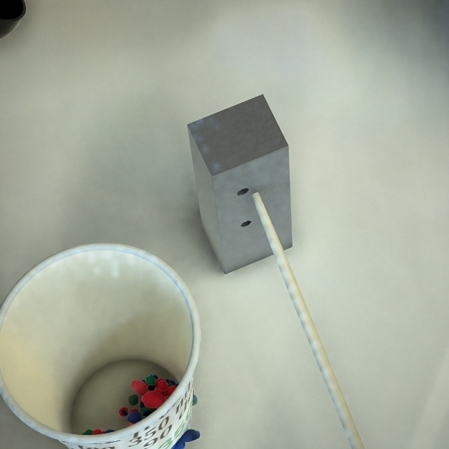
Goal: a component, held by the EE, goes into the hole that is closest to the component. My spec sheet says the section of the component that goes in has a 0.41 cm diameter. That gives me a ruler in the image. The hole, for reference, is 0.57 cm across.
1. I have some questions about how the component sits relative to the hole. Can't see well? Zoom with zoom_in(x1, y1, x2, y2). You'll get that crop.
zoom_in(200, 160, 300, 260)
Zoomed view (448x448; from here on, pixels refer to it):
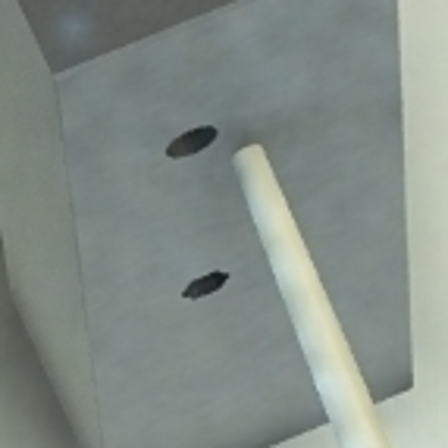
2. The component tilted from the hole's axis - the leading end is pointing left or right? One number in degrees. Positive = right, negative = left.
3
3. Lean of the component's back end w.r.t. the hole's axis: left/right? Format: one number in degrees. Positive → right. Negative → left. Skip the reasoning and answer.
-3
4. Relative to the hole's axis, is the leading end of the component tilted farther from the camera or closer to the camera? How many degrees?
closer, 7°
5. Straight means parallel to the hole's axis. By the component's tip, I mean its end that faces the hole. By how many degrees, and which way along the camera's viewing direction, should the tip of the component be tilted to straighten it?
7° away from the camera
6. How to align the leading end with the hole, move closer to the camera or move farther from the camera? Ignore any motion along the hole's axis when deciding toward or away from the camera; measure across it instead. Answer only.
closer
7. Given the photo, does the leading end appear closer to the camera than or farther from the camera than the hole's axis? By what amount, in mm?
farther, 4.3 mm
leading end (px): [245, 149]
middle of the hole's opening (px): [191, 142]
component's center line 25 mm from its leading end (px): [335, 372]
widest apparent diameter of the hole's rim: 57 px
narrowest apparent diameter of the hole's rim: 23 px
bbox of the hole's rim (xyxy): [165, 126, 218, 158]
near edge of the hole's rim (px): [186, 131]
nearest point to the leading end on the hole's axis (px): [197, 153]
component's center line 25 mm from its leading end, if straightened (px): [344, 357]
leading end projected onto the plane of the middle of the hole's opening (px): [239, 138]
